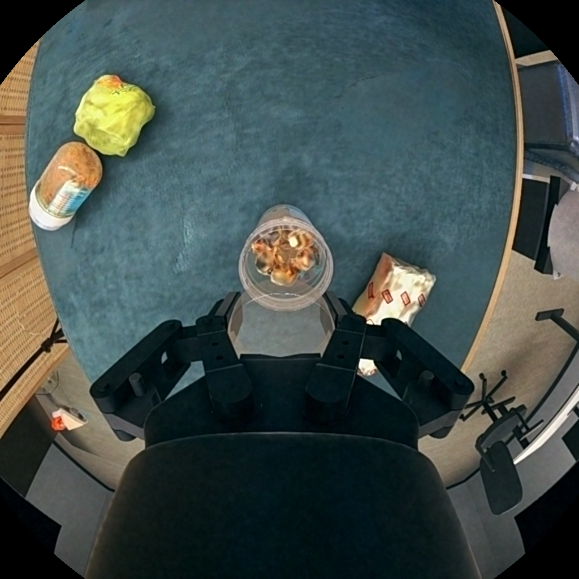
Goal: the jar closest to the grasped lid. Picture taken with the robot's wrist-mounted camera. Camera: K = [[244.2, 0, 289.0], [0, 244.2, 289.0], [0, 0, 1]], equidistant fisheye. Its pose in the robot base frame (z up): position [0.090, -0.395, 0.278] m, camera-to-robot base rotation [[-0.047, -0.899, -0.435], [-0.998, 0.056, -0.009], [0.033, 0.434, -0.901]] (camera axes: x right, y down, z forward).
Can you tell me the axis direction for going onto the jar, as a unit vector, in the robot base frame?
[0.00, 0.00, -1.00]
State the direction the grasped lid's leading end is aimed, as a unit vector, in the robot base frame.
[0.00, 0.00, -1.00]
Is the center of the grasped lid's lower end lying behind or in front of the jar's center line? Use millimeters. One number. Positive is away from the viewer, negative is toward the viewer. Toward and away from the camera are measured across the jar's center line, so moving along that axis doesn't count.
+24
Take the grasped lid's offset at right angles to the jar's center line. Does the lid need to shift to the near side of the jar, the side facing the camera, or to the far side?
near
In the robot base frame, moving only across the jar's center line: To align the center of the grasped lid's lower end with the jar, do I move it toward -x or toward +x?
+x
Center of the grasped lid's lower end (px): (281, 323)
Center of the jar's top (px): (286, 270)
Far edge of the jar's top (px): (286, 311)
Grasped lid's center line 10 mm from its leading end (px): (281, 334)
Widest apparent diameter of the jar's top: 95 px
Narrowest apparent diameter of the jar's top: 88 px
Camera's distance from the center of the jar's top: 14.0 cm
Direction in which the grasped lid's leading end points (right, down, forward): [-0.04, -0.44, 0.90]
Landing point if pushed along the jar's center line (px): (281, 307)
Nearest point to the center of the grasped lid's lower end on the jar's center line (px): (286, 283)
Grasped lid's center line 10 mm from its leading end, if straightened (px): (281, 334)
